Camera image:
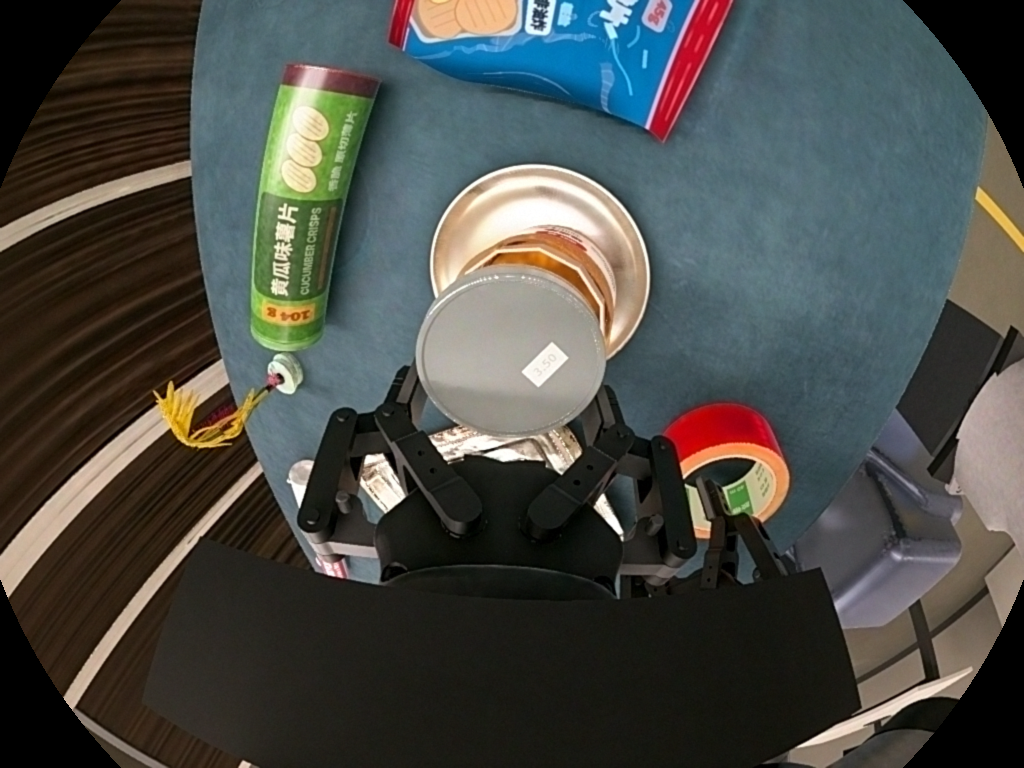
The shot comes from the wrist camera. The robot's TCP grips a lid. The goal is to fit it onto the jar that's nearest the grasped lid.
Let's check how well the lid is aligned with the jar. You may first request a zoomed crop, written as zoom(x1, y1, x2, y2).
zoom(390, 110, 740, 460)
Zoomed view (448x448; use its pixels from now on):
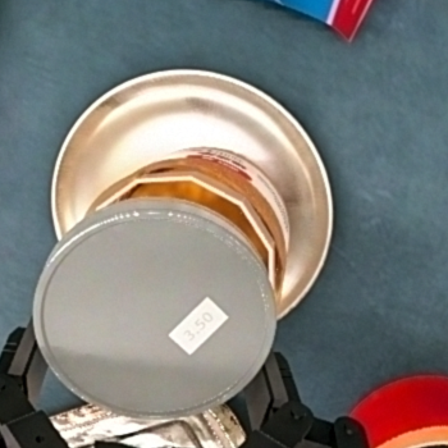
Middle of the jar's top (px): (173, 275)
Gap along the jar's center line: 15.2 mm
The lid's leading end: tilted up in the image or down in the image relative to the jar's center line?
Up
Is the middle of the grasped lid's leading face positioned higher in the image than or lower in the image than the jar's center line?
Lower
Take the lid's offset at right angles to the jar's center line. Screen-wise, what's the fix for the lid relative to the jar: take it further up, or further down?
Take it further up on the screen.
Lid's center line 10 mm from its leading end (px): (154, 324)
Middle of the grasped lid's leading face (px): (155, 310)
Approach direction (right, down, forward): [0.27, -0.51, 0.82]
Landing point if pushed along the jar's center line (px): (165, 293)
